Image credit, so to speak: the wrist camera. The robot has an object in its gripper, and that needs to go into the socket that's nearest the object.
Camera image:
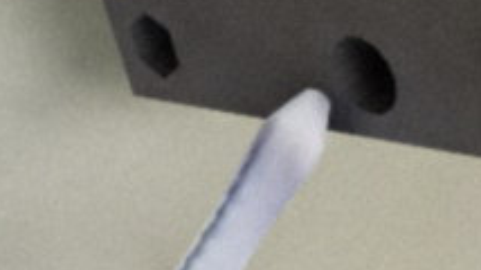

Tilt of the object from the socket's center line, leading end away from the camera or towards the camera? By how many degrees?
7 degrees away

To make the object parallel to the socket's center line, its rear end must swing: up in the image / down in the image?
up

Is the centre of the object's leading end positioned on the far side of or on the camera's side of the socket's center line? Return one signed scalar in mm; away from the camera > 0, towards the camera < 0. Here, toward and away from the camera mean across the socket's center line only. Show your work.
Leading end at (316, 100), socket at (364, 75)
Gap along the axis ≈ 0.7 mm
Pushed straight in, it lands at (319, 97)
Its miss has a component of 49.5 px away from the camera
Scale that way ≈ 4.63 px/mm
Offset = 49.5 / 4.63 = 10.7 mm
So: 10.7

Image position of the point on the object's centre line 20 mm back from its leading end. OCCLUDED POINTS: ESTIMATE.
(249, 207)

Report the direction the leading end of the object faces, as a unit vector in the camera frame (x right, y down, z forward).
[0.45, -0.67, 0.59]
